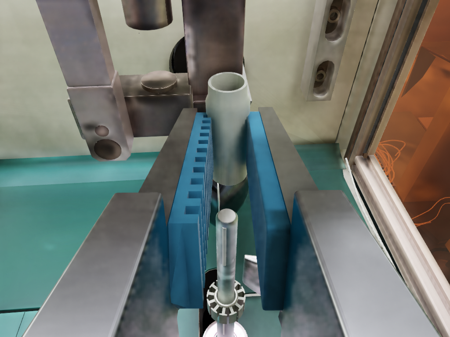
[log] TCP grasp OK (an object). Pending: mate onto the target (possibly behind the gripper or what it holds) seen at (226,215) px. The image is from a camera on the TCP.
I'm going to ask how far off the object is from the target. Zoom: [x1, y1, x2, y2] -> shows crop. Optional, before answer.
[170, 80, 340, 250]
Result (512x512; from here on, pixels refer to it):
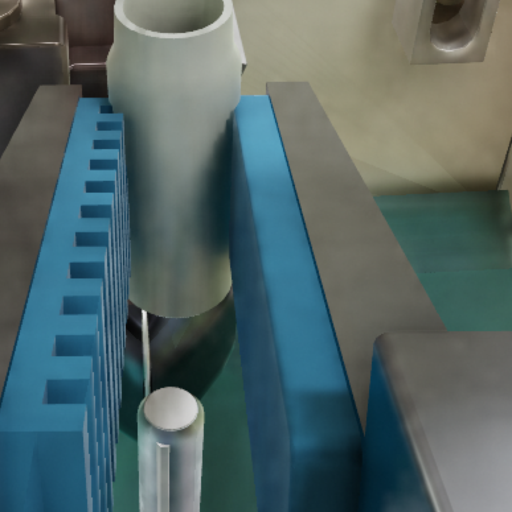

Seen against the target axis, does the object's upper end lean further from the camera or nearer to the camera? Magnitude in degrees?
0 degrees

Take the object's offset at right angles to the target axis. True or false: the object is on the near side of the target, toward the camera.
False

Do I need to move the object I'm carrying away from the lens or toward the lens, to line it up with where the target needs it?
I need to move it toward the lens.

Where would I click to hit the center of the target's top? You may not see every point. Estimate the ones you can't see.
(170, 407)

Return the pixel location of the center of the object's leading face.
(176, 279)

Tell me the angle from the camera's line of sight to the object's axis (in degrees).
44 degrees

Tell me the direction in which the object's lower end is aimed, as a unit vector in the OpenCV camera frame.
[0.02, 0.71, 0.71]

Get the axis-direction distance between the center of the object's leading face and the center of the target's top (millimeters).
18 mm

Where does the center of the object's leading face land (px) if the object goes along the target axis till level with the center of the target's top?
(174, 391)

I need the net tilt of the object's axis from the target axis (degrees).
1 degree
